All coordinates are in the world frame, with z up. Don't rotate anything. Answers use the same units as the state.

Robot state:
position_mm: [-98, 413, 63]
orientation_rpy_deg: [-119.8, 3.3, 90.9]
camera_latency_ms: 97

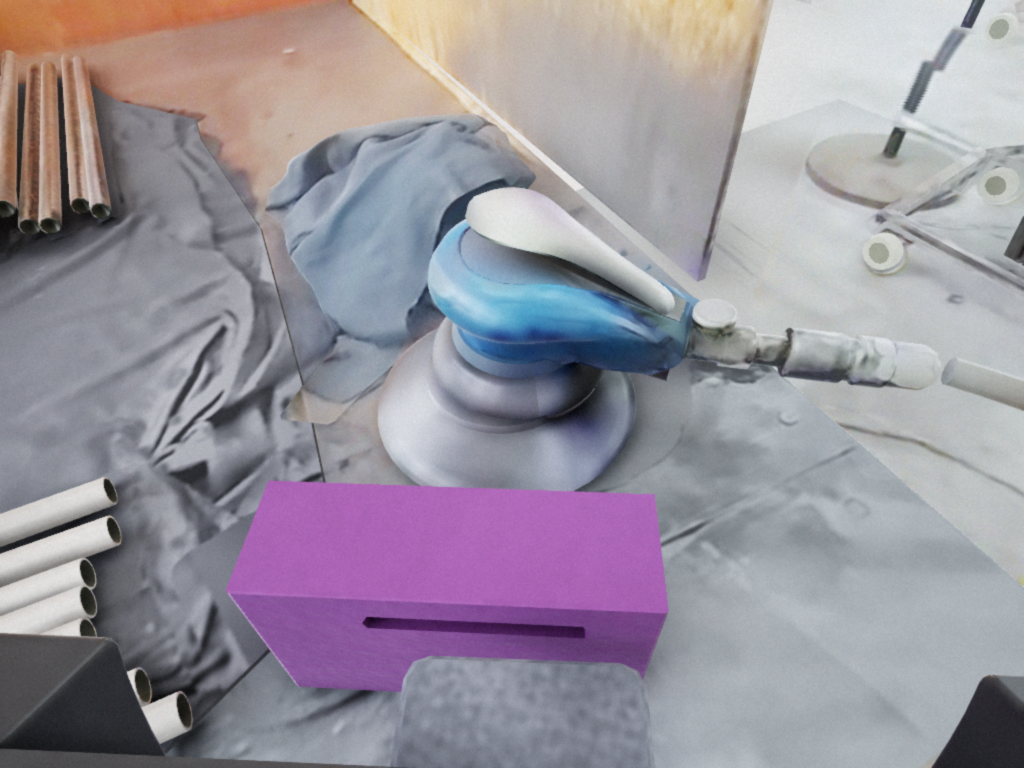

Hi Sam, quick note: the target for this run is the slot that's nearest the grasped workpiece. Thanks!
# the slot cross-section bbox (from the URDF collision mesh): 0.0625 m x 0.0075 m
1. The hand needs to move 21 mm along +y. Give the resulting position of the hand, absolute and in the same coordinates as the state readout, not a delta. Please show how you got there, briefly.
Now at [-98, 413, 63]
Move by [0, 21, 0]
x: -98 + 0 = -98
y: 413 + 21 = 434
z: 63 + 0 = 63
So: [-98, 434, 63]
